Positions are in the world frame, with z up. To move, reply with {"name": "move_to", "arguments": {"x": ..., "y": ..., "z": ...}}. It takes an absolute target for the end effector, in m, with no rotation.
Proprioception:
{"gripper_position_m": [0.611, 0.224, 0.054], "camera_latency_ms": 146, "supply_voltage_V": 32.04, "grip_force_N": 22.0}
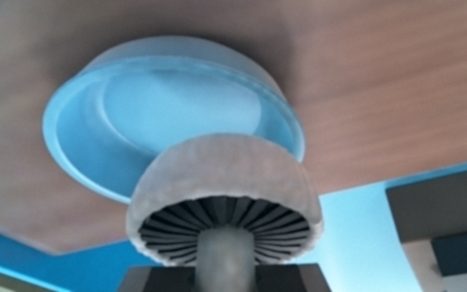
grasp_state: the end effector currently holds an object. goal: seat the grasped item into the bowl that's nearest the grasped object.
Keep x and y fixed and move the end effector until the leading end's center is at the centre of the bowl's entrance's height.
{"name": "move_to", "arguments": {"x": 0.611, "y": 0.224, "z": 0.046}}
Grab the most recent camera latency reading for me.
146 ms
